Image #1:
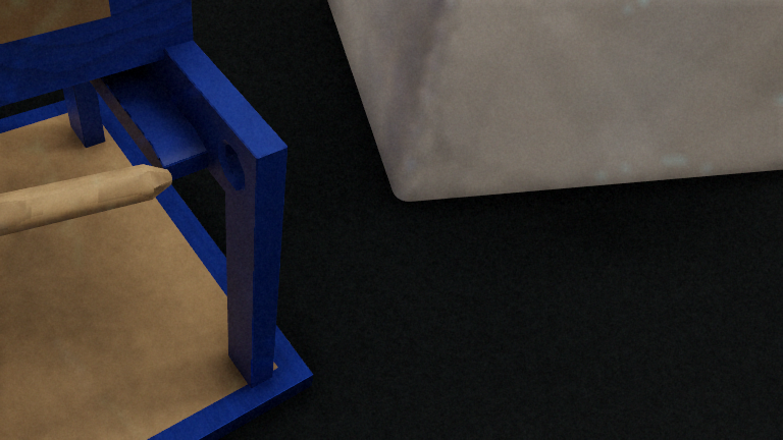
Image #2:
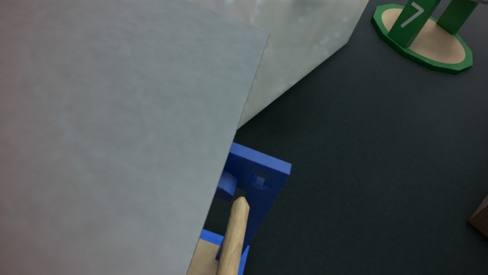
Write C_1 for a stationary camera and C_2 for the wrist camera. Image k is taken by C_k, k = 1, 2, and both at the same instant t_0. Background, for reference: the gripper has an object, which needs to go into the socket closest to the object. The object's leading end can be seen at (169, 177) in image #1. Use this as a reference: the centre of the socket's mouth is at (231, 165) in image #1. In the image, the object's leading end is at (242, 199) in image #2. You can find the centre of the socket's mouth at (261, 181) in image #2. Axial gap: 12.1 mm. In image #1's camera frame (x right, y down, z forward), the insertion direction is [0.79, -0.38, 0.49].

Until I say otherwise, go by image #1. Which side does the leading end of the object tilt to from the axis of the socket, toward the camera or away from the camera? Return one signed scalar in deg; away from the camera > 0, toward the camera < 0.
10

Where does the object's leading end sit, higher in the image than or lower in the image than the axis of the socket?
Higher

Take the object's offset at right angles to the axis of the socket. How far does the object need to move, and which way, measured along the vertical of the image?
2.5 mm toward the bottom

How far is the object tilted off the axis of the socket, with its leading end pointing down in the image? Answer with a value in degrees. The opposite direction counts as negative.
8

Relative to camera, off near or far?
Far

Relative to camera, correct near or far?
Near
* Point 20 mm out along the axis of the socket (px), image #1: (148, 197)
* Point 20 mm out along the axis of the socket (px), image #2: (254, 212)
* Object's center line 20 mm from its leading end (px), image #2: (236, 227)
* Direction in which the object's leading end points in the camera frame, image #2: [0.13, -0.51, 0.85]
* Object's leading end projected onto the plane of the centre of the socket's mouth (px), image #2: (247, 180)
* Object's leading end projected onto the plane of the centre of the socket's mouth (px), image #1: (217, 158)

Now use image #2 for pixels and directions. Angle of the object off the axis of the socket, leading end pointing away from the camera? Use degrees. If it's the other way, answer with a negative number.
12

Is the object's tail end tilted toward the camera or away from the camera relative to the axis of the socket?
Toward
